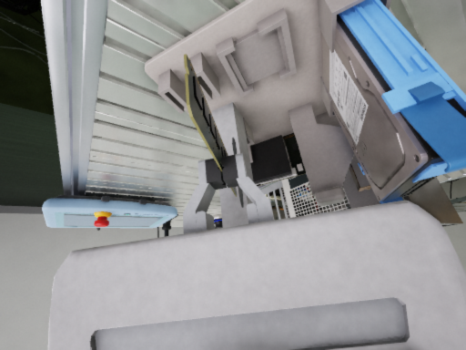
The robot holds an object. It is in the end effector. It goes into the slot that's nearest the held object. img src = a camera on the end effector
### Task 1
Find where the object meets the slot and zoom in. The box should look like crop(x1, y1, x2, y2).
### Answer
crop(140, 110, 290, 260)
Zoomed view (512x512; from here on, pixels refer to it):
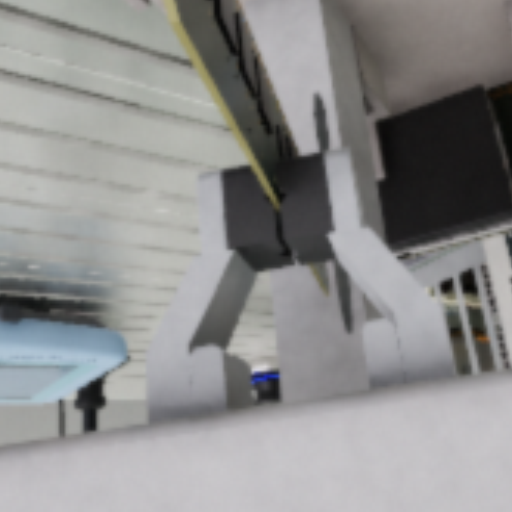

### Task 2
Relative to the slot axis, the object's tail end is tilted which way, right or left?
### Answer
right

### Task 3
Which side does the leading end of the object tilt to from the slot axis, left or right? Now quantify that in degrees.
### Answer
left, 16.1°

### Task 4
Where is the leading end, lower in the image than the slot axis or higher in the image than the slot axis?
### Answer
higher

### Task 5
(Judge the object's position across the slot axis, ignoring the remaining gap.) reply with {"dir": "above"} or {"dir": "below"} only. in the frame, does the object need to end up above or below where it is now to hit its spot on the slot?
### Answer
{"dir": "below"}

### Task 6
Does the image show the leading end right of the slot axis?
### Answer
no

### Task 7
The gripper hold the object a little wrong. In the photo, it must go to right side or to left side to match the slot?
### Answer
Right side

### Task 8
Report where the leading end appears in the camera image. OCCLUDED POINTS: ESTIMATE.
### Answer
(322, 248)

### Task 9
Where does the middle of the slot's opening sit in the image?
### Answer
(342, 280)

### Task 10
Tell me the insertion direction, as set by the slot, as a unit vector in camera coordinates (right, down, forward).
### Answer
[0.42, 0.32, 0.85]

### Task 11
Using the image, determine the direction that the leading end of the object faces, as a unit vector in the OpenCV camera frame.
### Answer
[0.15, 0.34, 0.93]

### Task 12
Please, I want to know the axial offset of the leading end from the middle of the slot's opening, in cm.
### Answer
0.75 cm

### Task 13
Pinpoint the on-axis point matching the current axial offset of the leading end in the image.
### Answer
(332, 273)

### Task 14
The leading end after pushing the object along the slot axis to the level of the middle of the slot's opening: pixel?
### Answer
(332, 255)

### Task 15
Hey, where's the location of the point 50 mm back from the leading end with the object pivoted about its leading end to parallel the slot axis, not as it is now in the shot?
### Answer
(235, 187)
